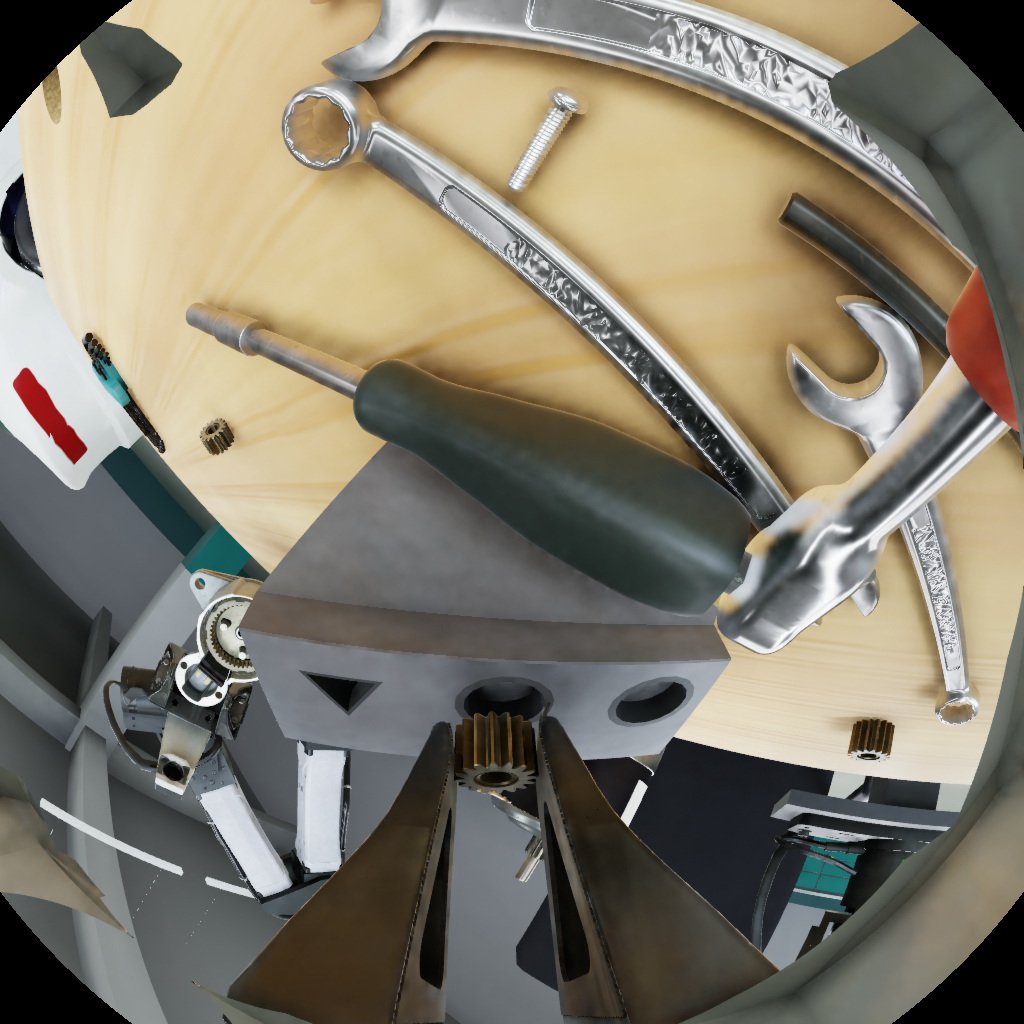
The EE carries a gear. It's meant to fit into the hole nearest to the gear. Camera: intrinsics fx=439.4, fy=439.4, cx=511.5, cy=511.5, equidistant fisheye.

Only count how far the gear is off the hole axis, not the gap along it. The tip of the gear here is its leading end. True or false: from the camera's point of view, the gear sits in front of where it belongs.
True

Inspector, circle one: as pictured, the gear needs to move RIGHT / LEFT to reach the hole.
Right
